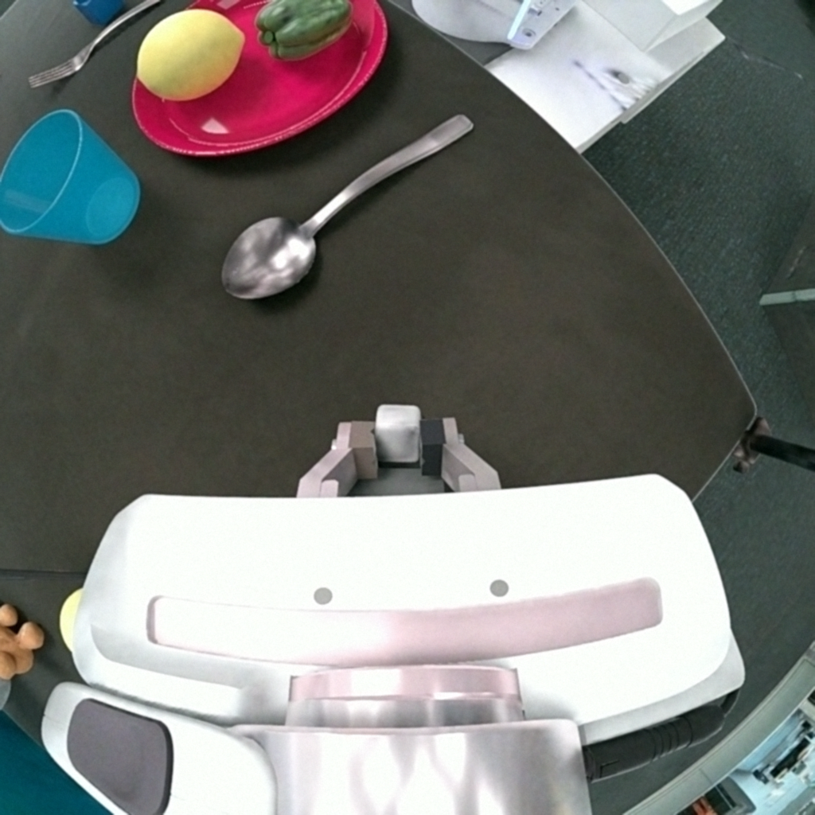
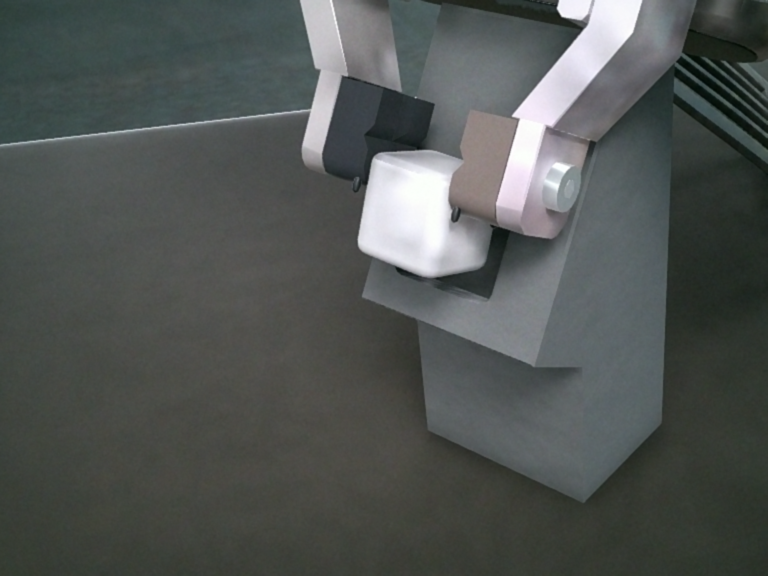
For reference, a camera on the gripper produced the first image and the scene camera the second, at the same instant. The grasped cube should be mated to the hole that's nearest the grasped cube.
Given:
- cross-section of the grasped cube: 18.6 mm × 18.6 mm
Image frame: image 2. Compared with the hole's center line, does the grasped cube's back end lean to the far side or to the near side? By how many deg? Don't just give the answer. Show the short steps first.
Leading end at [460, 208]
10 mm back along its center line: [427, 212]
If it were straight, that would be at [429, 202]
The difference has a component of 1.0 px to the far side
At about 4.52 px/mm, that's 1.0 / 4.52 = 0.2 mm
Its back end leans asin(0.2 / 10) = 1° that way, so its leading end points to the near side
Final answer: Far side, 1 degree
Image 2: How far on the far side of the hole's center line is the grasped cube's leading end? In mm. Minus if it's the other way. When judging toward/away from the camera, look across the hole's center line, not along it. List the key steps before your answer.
Image 2: leading end at [460, 208], hole at [455, 229]
Image 1: leading end at [397, 451], hole at [401, 449]
Let g be the gap along the axis, d the offset away from image 2's camera, and s the offset downward in image 2
s ≈ -4.1 mm
In image 2 it looks -0.3 mm out along the axis: 0.56 g + 0.83 d + 0.01 s = -0.3
In image 1 it looks -1.7 mm across the axis (right is positive): 0.98 d - 0.17 s = -1.7
Solving: g = 3.2 mm, d = -2.4 mm
Final answer: -2.4
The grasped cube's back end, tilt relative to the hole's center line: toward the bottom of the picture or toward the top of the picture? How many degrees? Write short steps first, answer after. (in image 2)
Leading end at [460, 208]
10 mm back along its center line: [427, 212]
If it were straight, that would be at [429, 202]
The difference has a component of 9.8 px toward the bottom of the picture
At about 5.58 px/mm, that's 9.8 / 5.58 = 1.8 mm
Its back end leans asin(1.8 / 10) = 10° that way, so its leading end points toward the top of the picture
Final answer: Down, 10 degrees
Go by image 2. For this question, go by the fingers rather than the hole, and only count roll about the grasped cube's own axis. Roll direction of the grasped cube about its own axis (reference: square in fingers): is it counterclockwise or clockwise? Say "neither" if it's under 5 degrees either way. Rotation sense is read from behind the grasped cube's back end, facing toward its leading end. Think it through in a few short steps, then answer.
Across its leading end, its midline runs from [450, 254] to [469, 160]
Square in the fingers, that would run from [451, 255] to [468, 160]
So it's rolled about 1° clockwise
Final answer: neither
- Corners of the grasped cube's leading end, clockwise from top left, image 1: [378, 439], [417, 440], [418, 464], [375, 462]
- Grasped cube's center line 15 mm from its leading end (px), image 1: [398, 421]
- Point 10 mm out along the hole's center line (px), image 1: [402, 433]
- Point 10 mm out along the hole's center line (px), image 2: [424, 224]
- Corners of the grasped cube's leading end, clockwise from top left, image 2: [432, 148], [508, 173], [488, 269], [414, 240]
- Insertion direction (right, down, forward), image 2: [0.61, 0.05, 0.79]
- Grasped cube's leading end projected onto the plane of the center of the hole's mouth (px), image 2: [469, 210]
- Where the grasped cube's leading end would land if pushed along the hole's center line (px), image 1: [397, 456]
